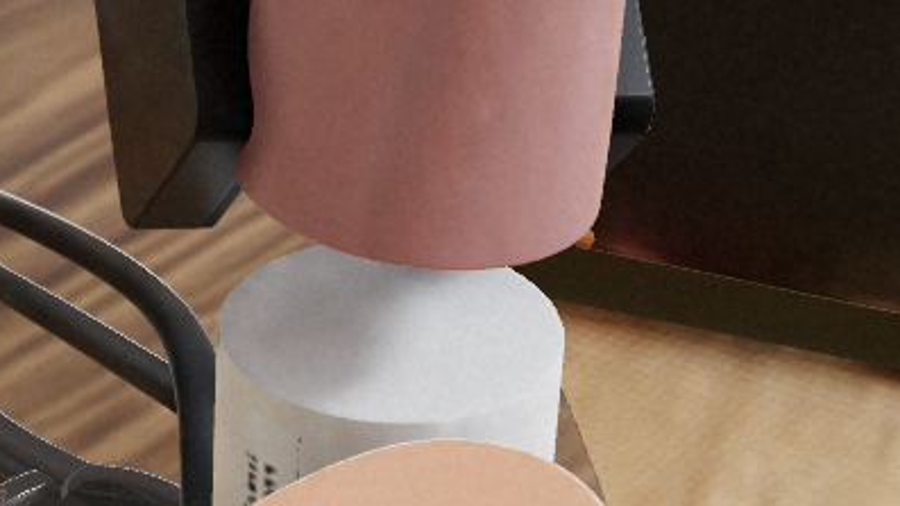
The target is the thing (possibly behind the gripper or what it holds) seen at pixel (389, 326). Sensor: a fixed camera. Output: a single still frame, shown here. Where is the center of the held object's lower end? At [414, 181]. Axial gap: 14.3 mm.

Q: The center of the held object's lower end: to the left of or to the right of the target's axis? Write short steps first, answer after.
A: Bottom at [414, 181], target at [389, 326]
Gap along the axis ≈ 14.3 mm
Pushed straight on, it lands at [404, 343]
Its miss has a component of 15.8 px to the right
Scale that way ≈ 13.0 px/mm
Offset = 15.8 / 13.0 = 1.2 mm
=> Right

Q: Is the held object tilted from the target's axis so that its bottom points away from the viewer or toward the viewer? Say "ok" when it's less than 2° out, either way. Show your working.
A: If it were straight, the held object would be seen about 60° from end-on
It's seen about 63° from end-on
Its upper end leans 63 - 60 = 3° away from the viewer, so its bottom points toward the viewer
=> Toward

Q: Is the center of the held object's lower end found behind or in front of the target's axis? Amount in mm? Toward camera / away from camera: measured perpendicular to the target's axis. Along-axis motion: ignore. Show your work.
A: Bottom at [414, 181], target at [389, 326]
Gap along the axis ≈ 14.3 mm
Pushed straight on, it lands at [404, 343]
Its miss has a component of 15.8 px toward the viewer
Scale that way ≈ 6.89 px/mm
Offset = 15.8 / 6.89 = 2.3 mm
=> In front, 2.3 mm
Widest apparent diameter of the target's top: 348 px
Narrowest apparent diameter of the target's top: 184 px
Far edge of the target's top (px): [395, 237]
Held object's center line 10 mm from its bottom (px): [434, 59]
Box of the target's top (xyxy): [217, 237, 565, 422]
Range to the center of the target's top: 29.3 cm
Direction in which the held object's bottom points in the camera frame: [-0.08, 0.82, 0.57]
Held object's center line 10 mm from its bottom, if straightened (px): [421, 61]
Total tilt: 6°
